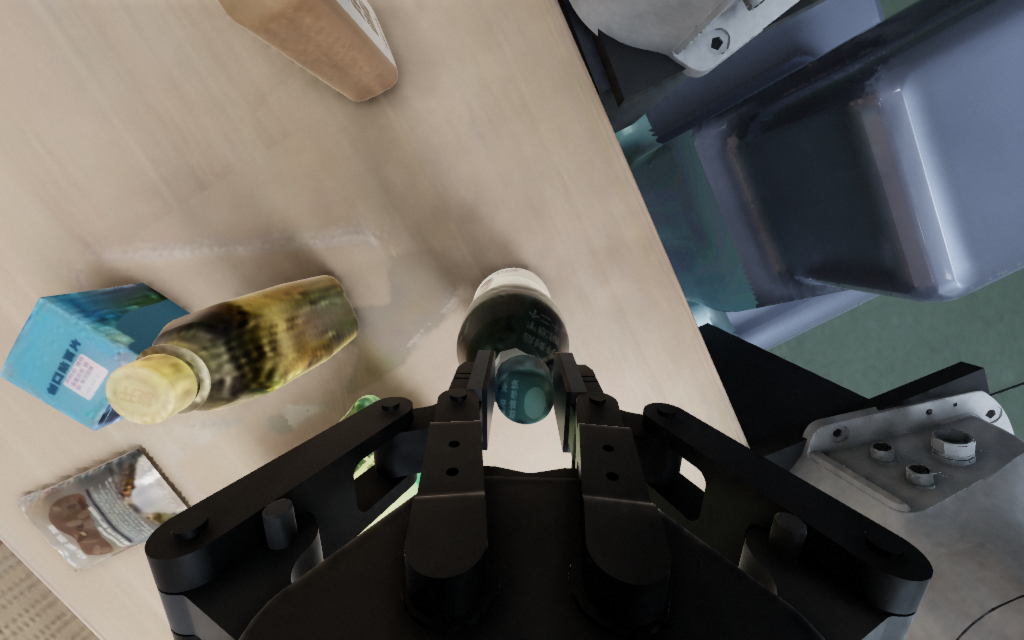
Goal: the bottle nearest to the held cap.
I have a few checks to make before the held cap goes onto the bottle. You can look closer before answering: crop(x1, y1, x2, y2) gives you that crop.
crop(460, 320, 590, 450)
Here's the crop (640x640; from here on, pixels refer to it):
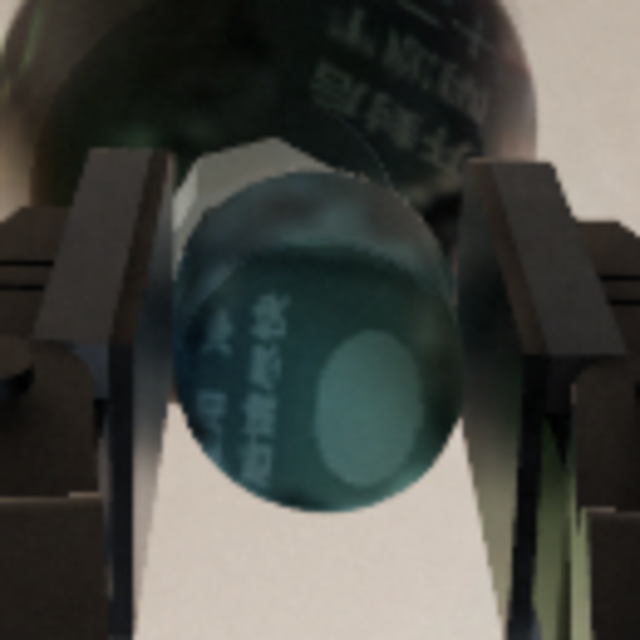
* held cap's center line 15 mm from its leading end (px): (320, 387)
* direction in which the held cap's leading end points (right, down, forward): [0.00, -0.30, 0.95]
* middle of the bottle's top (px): (262, 278)
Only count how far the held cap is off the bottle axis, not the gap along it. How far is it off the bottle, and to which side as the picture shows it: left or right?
4.5 mm to the right
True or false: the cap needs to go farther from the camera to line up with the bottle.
True
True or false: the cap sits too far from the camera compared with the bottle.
False
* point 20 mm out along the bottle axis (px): (264, 369)
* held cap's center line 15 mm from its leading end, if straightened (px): (321, 374)
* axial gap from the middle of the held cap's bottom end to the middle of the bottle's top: 13.9 mm
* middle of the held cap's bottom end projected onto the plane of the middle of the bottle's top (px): (309, 240)
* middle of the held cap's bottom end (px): (314, 299)
